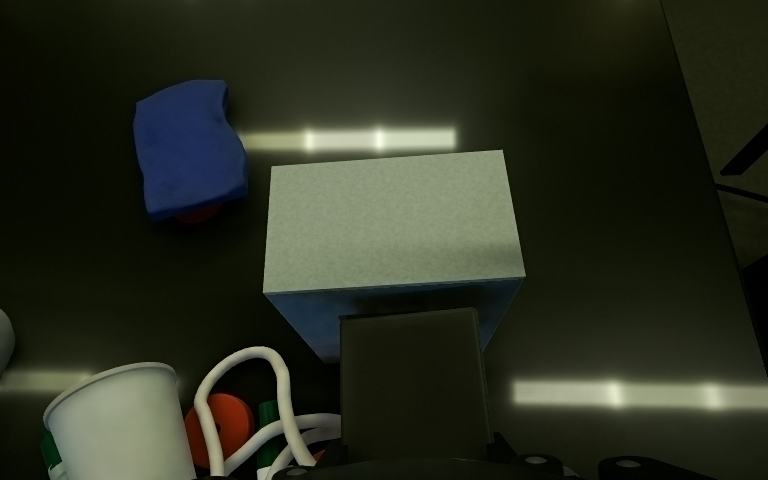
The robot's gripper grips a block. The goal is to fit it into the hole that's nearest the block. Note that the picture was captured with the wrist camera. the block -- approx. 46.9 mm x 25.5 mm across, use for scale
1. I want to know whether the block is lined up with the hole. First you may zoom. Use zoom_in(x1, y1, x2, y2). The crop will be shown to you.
zoom_in(290, 150, 600, 460)
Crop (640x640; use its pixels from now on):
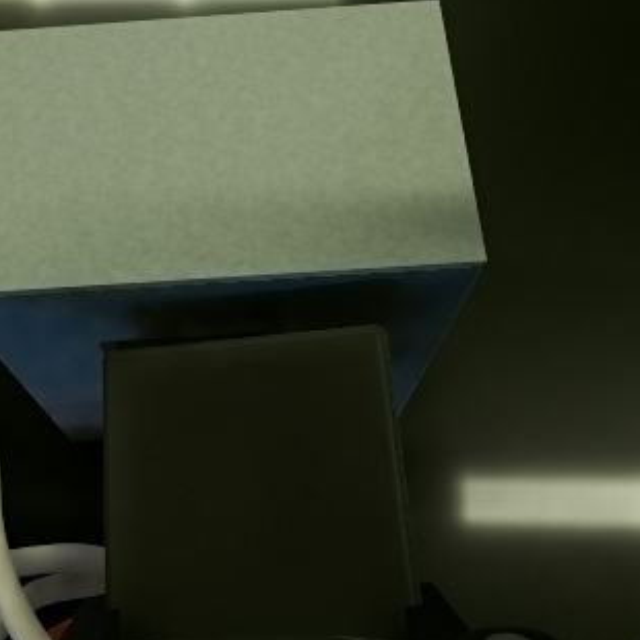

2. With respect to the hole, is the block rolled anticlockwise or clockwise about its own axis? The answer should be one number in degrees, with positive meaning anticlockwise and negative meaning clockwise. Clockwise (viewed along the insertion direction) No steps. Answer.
+8

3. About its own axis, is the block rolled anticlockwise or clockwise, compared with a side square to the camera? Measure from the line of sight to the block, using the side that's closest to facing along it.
anticlockwise

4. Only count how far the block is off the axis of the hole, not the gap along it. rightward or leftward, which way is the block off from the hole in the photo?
rightward

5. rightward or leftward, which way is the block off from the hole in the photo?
rightward

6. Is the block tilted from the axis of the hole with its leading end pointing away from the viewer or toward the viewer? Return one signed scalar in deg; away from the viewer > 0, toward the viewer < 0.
-2

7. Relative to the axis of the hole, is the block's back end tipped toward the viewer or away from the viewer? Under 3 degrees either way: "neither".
neither

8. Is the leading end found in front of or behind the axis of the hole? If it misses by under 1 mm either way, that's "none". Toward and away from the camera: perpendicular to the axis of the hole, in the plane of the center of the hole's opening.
in front
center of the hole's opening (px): (231, 354)
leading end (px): (250, 354)
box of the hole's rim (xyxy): [97, 325, 361, 379]
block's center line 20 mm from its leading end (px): (259, 472)
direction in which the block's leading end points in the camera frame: [-0.05, -0.91, 0.40]
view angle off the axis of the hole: 74 degrees
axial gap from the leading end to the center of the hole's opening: 8 mm
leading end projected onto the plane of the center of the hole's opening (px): (247, 310)
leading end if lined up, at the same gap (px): (233, 393)
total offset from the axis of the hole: 28 mm
